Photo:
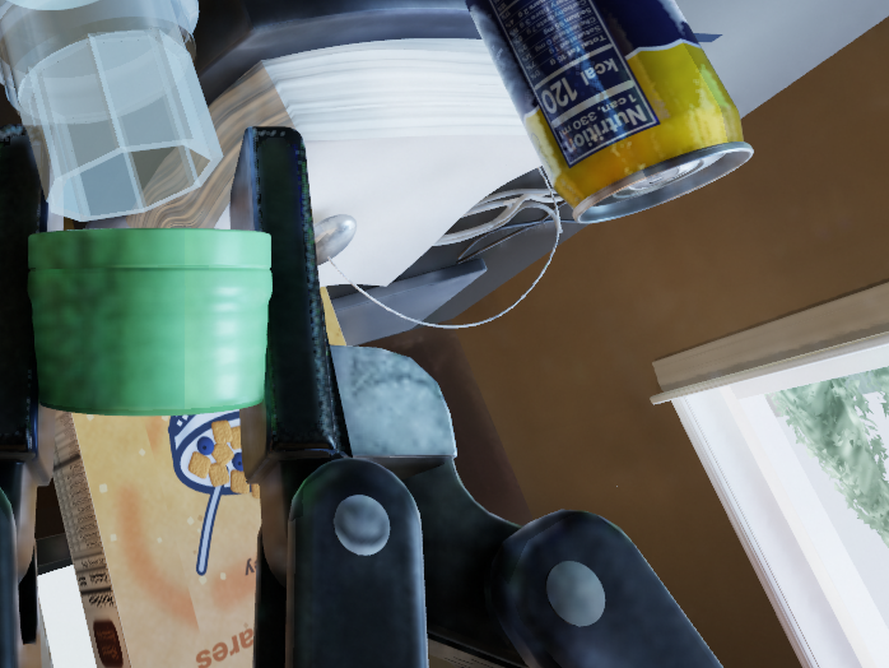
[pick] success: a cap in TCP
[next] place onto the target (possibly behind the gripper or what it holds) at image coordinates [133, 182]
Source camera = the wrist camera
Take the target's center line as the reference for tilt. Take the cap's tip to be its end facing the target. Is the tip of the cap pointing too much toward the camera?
Yes
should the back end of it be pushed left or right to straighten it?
right
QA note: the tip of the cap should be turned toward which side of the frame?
Left
